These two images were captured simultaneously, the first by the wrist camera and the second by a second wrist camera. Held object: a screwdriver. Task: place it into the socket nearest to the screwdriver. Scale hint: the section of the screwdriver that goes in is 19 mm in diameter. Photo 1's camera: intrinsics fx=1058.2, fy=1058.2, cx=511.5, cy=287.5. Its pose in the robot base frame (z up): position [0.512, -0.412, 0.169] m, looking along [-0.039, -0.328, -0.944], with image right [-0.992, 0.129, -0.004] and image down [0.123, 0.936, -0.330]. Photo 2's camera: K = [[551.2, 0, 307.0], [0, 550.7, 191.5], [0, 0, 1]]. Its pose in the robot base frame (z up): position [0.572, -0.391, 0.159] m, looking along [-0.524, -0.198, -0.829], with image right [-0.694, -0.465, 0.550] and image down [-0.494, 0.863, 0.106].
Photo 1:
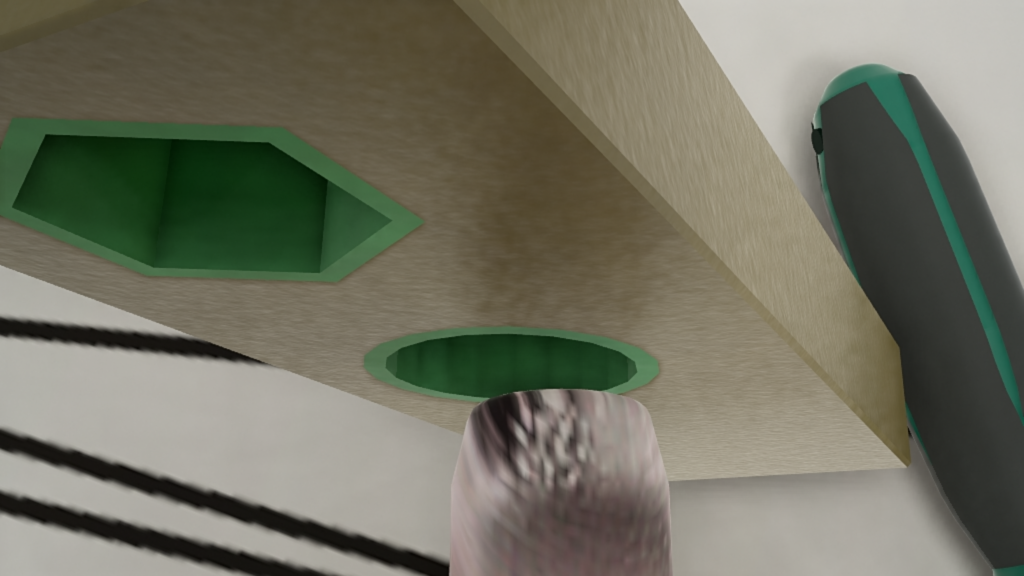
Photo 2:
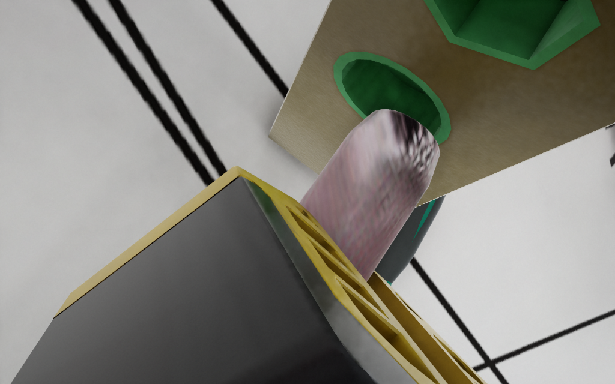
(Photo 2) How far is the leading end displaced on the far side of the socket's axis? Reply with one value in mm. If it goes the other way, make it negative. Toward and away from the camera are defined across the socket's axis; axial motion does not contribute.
-1.8
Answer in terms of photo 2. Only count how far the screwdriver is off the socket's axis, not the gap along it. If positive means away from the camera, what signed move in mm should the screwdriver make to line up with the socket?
+1.8 mm
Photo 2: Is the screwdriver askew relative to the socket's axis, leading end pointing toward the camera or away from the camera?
toward
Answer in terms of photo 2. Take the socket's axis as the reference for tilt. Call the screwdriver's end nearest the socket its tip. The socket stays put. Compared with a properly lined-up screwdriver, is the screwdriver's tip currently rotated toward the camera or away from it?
The tip is rotated 2° toward the camera.
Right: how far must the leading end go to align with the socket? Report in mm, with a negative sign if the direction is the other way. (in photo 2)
-6.5
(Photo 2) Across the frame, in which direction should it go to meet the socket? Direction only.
left
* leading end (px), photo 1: (558, 395)
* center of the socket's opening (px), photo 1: (511, 370)
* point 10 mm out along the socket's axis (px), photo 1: (508, 474)
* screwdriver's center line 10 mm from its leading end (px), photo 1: (560, 507)
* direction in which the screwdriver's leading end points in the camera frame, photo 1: [0.00, -0.95, 0.31]
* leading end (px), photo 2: (408, 129)
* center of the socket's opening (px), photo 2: (389, 101)
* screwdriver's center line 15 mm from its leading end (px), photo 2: (369, 187)
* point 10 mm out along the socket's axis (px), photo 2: (364, 137)
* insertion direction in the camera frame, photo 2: [0.56, -0.78, 0.27]
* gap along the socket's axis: 3.7 mm
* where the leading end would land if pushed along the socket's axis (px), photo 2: (418, 116)
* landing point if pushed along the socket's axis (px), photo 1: (559, 356)
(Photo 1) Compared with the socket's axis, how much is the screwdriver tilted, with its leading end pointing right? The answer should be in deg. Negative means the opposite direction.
-1
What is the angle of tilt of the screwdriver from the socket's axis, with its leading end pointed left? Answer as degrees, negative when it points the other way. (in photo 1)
1
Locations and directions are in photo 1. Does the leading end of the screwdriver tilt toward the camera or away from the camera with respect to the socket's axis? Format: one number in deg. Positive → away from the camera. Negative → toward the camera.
-1
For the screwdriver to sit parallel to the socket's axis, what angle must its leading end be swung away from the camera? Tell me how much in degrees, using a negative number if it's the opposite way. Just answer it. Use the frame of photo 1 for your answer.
1
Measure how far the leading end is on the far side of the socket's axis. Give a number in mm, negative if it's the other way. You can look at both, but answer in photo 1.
-5.1
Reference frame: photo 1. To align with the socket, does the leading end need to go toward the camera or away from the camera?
away
